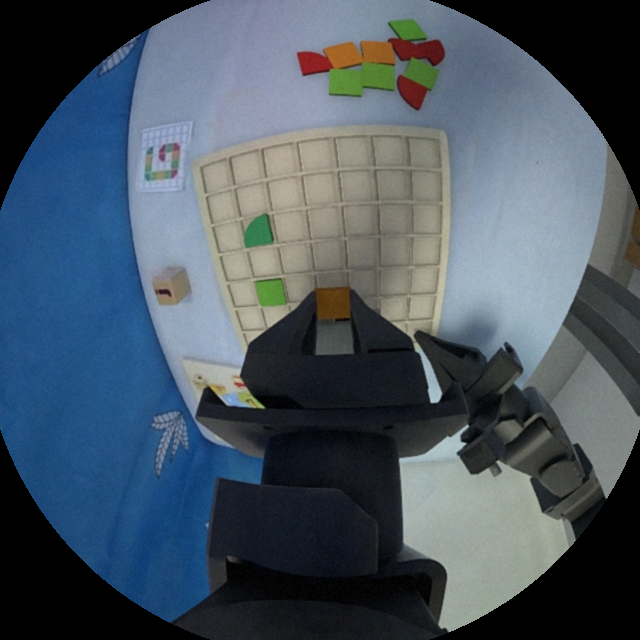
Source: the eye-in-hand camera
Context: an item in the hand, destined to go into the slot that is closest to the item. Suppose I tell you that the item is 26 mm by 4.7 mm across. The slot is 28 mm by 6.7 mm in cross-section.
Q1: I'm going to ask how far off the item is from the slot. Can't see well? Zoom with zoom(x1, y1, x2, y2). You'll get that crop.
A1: zoom(230, 260, 360, 390)
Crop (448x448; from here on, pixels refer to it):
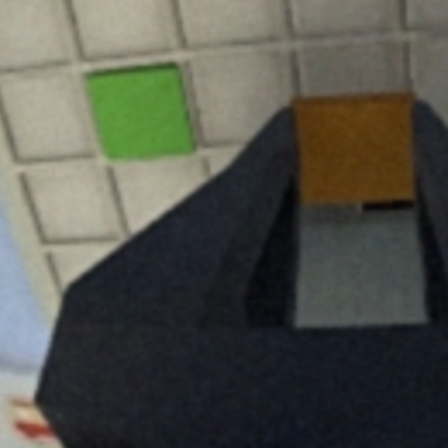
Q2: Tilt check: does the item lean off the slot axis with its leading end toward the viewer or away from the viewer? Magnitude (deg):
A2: Toward, 1°
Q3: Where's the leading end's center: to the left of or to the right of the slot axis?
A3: Left
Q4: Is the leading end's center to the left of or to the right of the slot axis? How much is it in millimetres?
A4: Left, 13.0 mm
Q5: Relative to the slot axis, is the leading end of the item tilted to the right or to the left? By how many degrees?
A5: Left, 1°
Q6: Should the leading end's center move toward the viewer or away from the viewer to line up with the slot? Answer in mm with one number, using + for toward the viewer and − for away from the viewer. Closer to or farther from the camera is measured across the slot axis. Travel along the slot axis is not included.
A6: -6.0
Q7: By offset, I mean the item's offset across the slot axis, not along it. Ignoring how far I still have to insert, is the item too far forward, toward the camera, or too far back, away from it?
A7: It's too far forward.
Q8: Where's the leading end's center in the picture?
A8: x=360, y=195
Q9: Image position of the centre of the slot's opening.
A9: x=418, y=198
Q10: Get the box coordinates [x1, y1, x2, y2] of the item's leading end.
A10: [301, 184, 420, 205]
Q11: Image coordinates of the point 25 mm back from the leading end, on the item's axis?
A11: x=352, y=104
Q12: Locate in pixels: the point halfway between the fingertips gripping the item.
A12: x=354, y=129
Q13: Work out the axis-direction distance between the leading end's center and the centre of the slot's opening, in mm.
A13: 8.2 mm
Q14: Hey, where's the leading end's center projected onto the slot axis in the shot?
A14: x=417, y=172
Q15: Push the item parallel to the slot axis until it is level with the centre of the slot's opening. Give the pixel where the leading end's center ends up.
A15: x=363, y=221
